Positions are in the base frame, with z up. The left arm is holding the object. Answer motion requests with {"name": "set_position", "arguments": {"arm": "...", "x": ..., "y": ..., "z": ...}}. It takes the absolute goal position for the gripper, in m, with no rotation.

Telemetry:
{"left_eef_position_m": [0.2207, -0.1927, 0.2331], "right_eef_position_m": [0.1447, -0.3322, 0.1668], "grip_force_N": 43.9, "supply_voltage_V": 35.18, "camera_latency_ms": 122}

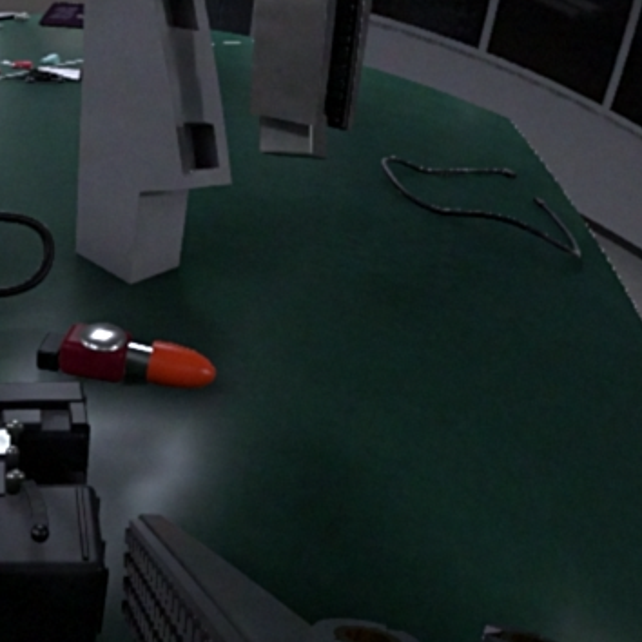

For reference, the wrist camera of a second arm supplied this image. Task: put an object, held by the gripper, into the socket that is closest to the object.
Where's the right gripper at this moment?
[0.1447, -0.3322, 0.1668]
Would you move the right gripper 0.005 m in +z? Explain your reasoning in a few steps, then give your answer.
Now at [0.1447, -0.3322, 0.1668]
Move by [0.0000, 0.0000, 0.0050]
x: 0.1447 + 0.0000 = 0.1447
y: -0.3322 + 0.0000 = -0.3322
z: 0.1668 + 0.0050 = 0.1718
Answer: {"name": "set_position", "arguments": {"arm": "right", "x": 0.1447, "y": -0.3322, "z": 0.1718}}
